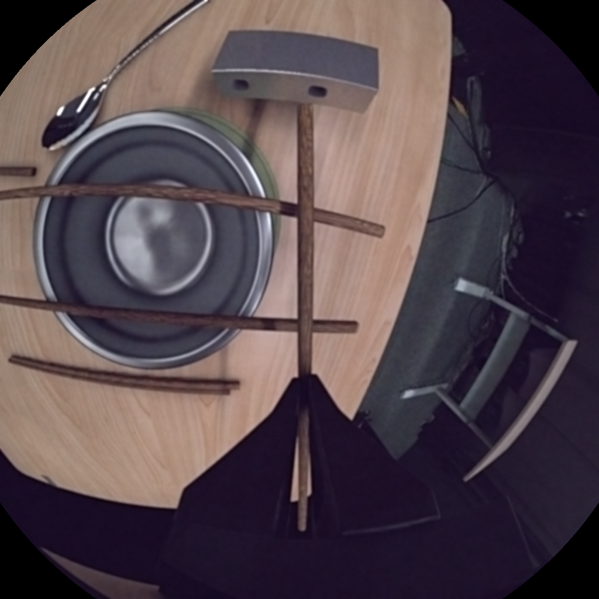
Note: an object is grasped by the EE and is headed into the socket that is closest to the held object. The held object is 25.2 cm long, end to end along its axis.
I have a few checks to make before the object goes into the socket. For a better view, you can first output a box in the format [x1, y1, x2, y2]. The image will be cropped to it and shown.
[250, 60, 350, 160]
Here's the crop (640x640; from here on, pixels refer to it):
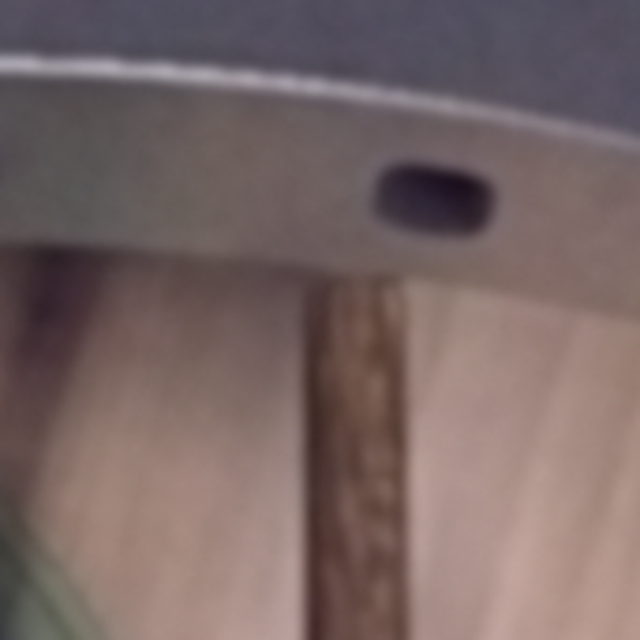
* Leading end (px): (354, 300)
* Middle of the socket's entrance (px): (433, 201)
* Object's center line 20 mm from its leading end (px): (355, 521)

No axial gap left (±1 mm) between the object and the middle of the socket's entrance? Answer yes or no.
No
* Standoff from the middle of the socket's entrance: 11.8 mm

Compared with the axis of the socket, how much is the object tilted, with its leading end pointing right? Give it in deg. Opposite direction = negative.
-7

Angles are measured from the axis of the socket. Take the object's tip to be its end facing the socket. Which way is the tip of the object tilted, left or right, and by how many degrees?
Left, 7 degrees

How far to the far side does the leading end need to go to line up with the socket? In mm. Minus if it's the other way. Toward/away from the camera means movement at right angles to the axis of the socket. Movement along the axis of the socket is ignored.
+0.7
